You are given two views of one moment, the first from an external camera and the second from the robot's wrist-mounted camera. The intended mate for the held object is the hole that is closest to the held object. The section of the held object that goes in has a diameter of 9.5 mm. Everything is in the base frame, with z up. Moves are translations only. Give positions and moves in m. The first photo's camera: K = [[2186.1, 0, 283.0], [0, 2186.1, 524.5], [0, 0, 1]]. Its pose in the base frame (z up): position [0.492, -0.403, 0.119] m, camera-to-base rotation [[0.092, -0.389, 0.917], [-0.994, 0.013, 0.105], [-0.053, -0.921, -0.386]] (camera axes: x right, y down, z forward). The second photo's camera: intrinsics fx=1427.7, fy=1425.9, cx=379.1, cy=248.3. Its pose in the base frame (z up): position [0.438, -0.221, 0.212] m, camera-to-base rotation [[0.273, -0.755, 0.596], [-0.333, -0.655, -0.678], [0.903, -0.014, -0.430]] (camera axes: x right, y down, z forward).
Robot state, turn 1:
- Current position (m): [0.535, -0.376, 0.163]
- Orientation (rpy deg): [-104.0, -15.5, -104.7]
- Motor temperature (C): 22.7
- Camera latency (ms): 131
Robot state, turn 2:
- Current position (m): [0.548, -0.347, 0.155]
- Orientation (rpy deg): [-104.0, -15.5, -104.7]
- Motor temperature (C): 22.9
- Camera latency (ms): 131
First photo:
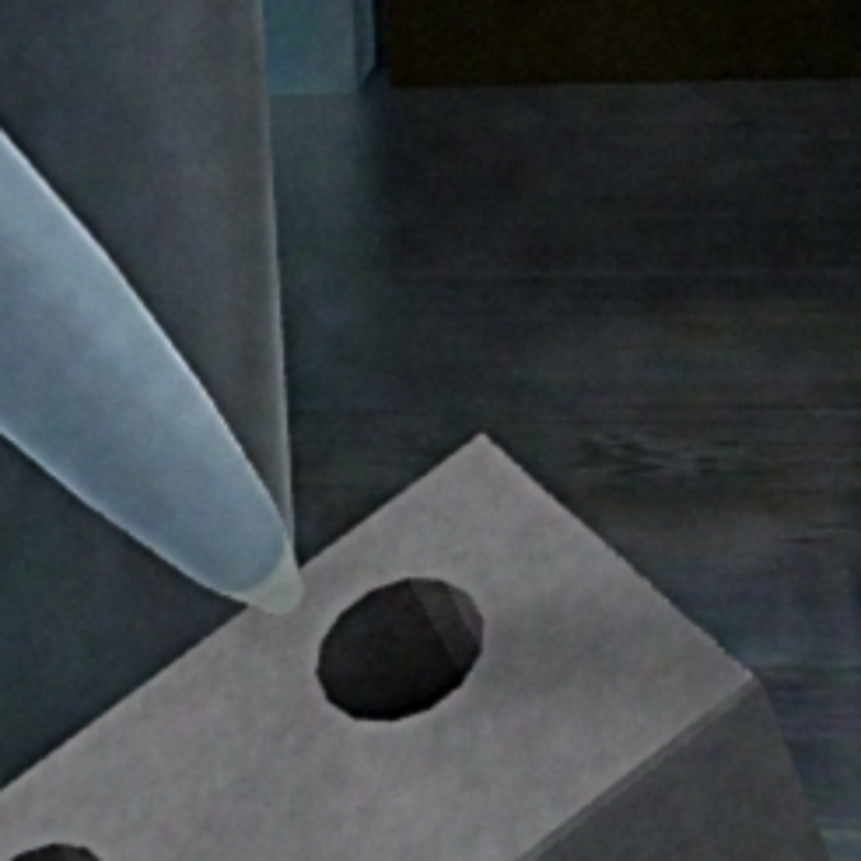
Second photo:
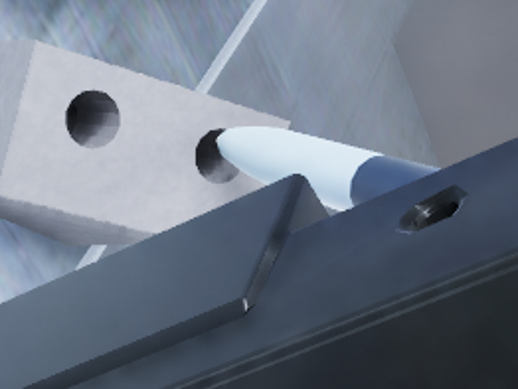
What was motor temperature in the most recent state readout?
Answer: 22.9 C
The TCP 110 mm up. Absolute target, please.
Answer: [0.548, -0.347, 0.265]
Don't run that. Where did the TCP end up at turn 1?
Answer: [0.535, -0.376, 0.163]
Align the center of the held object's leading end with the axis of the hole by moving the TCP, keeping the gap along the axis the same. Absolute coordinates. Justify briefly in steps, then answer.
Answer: Now at [0.548, -0.347, 0.155]
Move by [0.000, -0.005, 0.001]
x: 0.548 + 0.000 = 0.548
y: -0.347 - 0.005 = -0.352
z: 0.155 + 0.001 = 0.156
Answer: [0.548, -0.352, 0.156]
